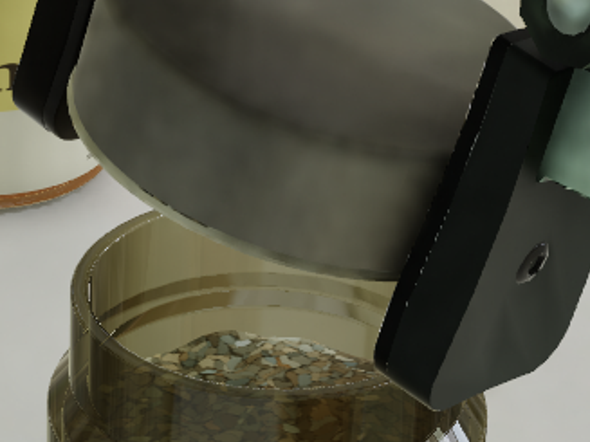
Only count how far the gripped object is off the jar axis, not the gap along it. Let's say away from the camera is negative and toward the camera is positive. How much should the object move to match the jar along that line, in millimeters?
+4.2 mm
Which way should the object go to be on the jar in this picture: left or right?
left
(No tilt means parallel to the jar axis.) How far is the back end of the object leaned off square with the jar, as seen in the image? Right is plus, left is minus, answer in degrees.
13°
